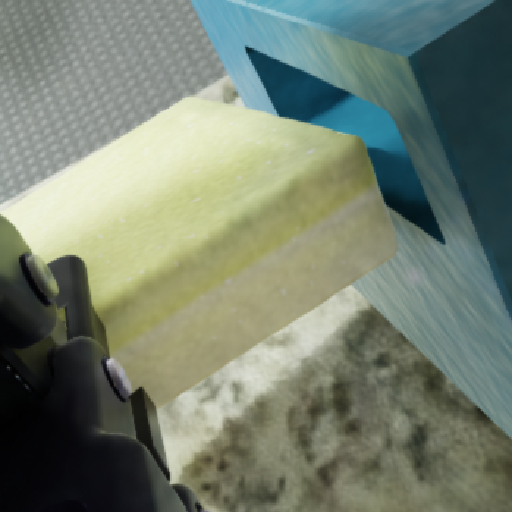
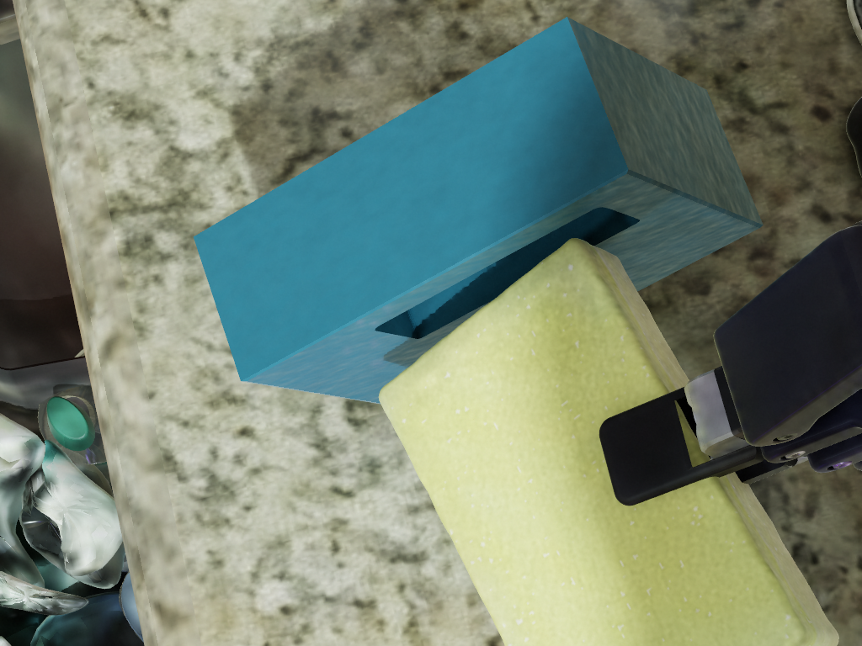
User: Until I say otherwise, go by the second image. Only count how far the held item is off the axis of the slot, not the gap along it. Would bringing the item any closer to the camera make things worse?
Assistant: No
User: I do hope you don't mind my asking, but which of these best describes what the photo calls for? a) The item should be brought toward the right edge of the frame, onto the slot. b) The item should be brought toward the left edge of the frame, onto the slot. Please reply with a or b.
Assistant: a
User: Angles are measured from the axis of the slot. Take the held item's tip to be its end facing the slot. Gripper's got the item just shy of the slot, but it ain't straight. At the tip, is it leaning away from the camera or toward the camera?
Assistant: Away
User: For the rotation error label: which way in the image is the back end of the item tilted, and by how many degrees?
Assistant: Right, 8°
